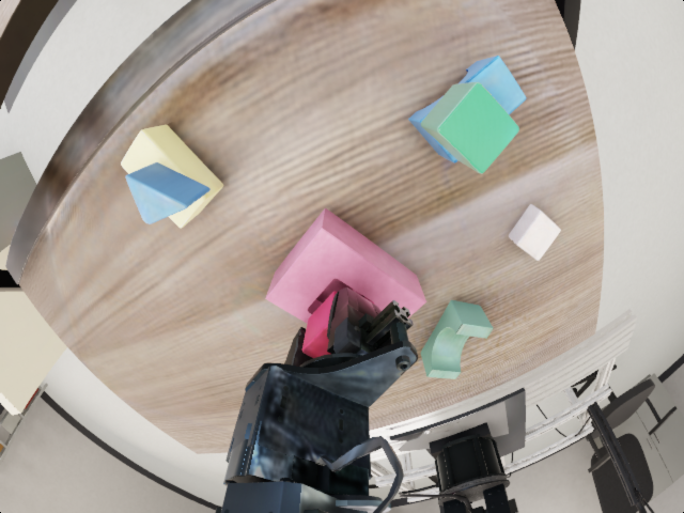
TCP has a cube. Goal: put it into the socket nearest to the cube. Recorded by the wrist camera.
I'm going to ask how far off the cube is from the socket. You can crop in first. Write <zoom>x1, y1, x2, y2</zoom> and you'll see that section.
<zoom>290, 220, 420, 350</zoom>
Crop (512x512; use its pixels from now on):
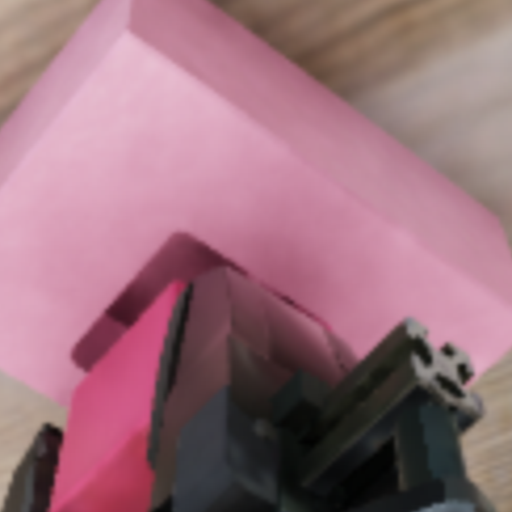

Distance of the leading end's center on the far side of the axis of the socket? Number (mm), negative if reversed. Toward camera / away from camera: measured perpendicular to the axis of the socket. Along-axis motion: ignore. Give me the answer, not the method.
3.2

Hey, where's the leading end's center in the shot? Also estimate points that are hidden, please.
[196, 384]

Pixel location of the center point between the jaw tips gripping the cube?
[179, 397]

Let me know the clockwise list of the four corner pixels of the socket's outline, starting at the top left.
[179, 226], [344, 334], [219, 449], [60, 356]

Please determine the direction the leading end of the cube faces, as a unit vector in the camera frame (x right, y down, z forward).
[0.02, -0.47, 0.88]

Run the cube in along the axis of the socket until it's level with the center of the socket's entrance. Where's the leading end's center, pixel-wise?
[197, 362]
